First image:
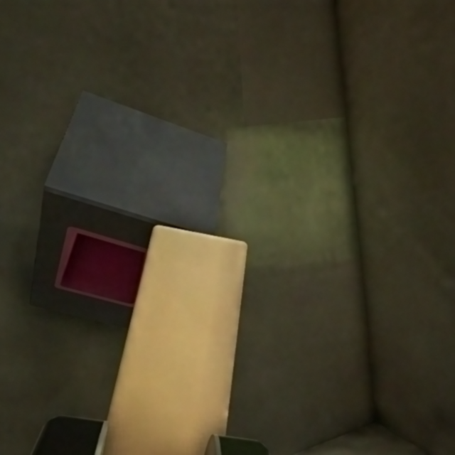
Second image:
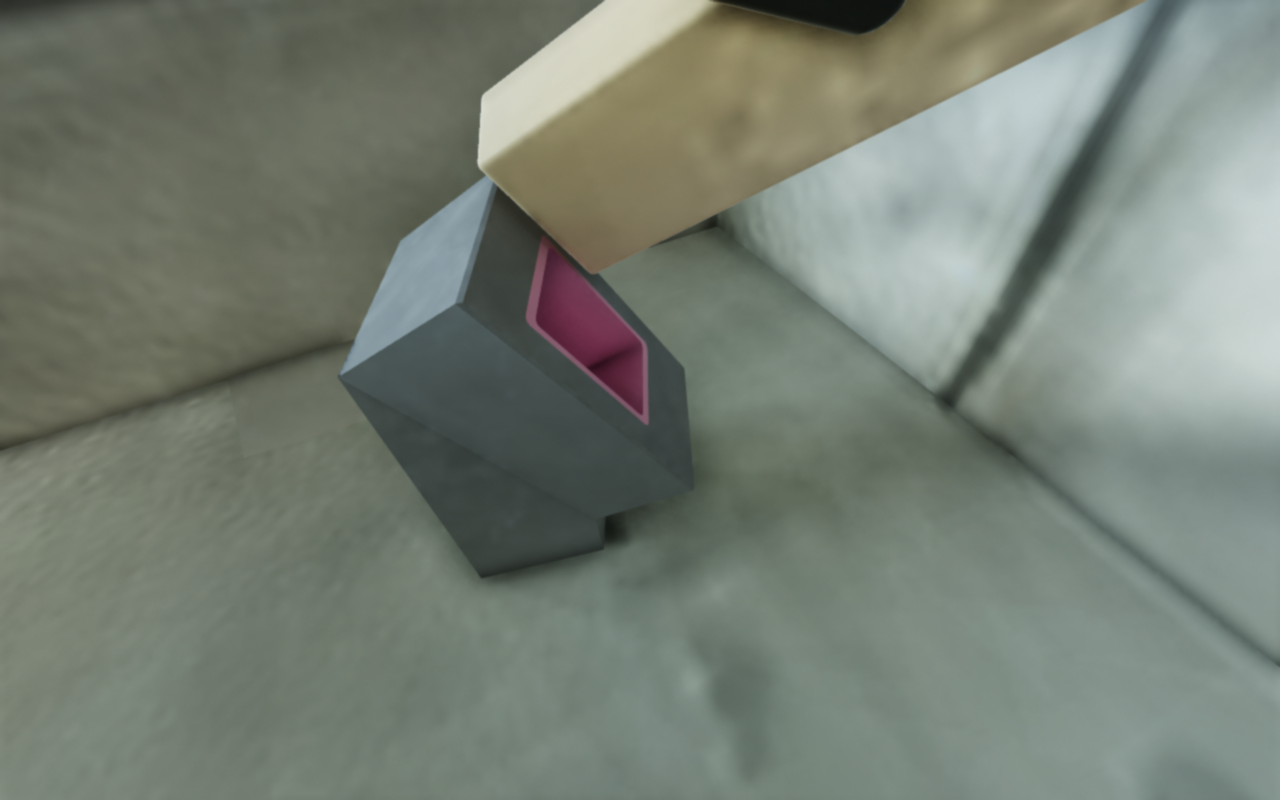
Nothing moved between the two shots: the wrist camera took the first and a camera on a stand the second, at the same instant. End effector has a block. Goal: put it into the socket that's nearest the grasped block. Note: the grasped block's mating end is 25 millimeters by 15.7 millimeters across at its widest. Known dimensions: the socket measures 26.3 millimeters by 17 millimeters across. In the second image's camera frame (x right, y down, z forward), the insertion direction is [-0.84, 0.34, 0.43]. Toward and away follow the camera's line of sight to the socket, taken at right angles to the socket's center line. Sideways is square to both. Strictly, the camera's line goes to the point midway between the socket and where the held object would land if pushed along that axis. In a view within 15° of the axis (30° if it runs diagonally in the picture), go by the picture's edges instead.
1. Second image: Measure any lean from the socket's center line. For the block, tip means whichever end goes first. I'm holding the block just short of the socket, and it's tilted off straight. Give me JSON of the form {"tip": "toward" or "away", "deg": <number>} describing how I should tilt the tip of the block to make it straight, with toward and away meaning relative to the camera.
{"tip": "away", "deg": 2}

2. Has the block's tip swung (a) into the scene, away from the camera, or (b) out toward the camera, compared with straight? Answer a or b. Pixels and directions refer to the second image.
b

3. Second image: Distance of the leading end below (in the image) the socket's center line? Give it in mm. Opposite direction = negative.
-22.1

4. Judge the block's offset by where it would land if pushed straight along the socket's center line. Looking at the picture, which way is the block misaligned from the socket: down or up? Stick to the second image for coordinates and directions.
Up

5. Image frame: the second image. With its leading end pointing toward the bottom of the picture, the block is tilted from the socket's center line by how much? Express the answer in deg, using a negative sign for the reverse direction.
-1

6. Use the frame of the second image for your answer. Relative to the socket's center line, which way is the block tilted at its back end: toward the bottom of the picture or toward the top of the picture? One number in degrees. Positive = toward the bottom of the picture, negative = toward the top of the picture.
1

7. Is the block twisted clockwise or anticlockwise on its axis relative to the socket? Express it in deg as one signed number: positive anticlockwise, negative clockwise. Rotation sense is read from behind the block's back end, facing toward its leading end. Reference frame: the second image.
11

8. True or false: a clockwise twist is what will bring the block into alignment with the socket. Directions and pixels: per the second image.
True

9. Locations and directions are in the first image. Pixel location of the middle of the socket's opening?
[107, 273]

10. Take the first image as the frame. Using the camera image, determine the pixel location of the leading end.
[191, 263]

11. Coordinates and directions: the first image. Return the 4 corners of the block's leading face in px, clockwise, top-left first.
[153, 221], [249, 239], [220, 295], [146, 282]

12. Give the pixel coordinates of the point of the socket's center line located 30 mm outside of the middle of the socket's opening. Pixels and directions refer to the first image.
[64, 427]

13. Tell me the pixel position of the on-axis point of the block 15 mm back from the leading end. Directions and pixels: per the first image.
[179, 345]

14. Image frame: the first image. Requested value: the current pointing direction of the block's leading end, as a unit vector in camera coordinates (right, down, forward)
[0.10, -0.86, 0.51]

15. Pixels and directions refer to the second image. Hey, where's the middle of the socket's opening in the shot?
[598, 335]

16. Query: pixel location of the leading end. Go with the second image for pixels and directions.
[540, 194]

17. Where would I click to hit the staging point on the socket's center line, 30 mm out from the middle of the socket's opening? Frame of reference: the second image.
[778, 245]

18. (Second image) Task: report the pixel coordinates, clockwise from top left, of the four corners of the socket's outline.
[548, 244], [642, 343], [643, 417], [535, 323]

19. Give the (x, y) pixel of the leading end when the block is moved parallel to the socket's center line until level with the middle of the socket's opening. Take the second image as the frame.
[528, 202]

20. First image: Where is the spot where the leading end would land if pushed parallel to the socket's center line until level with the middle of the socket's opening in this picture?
[193, 252]

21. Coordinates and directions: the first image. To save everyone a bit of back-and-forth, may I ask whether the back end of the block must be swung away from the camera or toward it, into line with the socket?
Toward

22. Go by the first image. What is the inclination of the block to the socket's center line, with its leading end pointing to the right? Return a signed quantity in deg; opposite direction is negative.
-1
